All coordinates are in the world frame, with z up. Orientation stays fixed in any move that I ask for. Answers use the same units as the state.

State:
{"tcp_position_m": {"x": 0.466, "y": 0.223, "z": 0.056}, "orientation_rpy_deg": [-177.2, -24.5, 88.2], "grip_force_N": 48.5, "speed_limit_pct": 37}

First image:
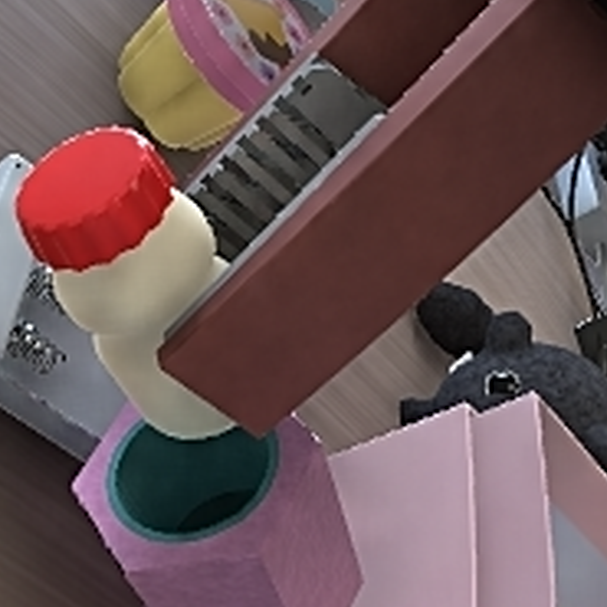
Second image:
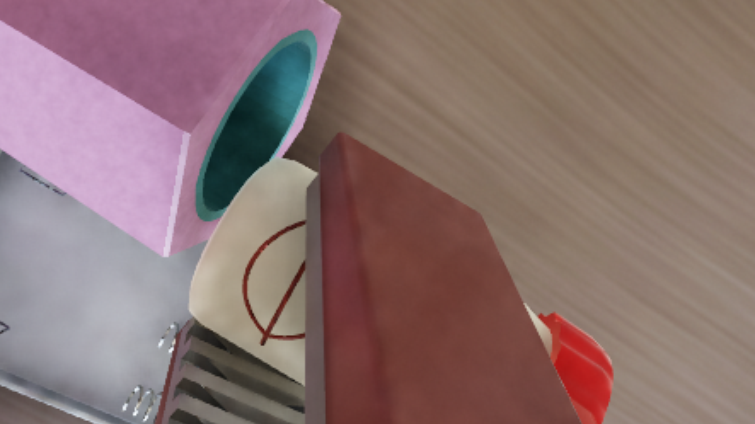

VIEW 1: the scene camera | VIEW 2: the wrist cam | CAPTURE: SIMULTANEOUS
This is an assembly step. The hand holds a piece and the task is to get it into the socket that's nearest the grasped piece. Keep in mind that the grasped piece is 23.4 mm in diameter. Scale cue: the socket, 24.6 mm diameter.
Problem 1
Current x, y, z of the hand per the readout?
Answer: {"x": 0.466, "y": 0.223, "z": 0.056}

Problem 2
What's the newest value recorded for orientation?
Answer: [-177.2, -24.5, 88.2]
